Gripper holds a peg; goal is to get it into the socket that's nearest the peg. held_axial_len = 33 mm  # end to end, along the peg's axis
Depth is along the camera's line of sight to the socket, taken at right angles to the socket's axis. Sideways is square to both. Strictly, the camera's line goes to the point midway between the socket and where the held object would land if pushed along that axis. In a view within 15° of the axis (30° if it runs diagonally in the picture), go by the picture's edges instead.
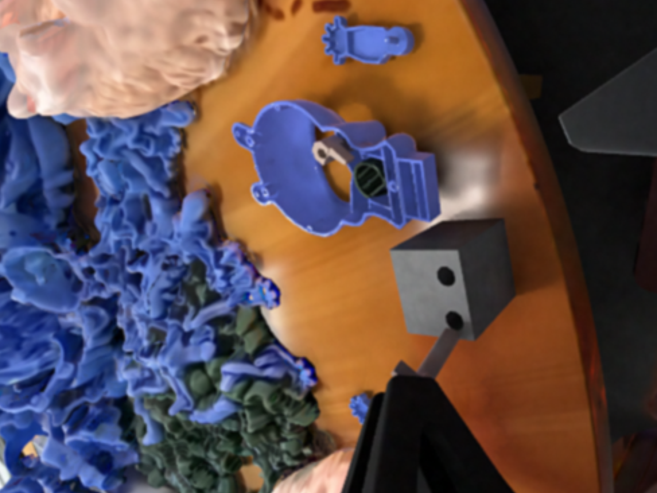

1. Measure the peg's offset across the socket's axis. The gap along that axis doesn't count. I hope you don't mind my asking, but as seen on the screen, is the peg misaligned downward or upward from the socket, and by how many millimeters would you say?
Downward, 2.8 mm
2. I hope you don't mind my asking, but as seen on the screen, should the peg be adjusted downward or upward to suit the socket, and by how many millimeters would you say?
Upward, 2.8 mm
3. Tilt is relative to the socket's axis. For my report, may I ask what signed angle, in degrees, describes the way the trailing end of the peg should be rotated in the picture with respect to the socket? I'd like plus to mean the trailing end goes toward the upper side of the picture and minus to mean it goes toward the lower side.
+9.1°
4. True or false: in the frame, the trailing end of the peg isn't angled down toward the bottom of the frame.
False
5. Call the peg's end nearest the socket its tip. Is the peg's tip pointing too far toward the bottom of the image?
No
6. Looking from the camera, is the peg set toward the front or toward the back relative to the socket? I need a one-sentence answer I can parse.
It is set toward the back.
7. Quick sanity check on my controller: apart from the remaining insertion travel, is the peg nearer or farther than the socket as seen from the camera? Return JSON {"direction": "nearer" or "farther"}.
{"direction": "farther"}
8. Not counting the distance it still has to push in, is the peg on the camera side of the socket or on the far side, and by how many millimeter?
On the far side, 2.8 mm.
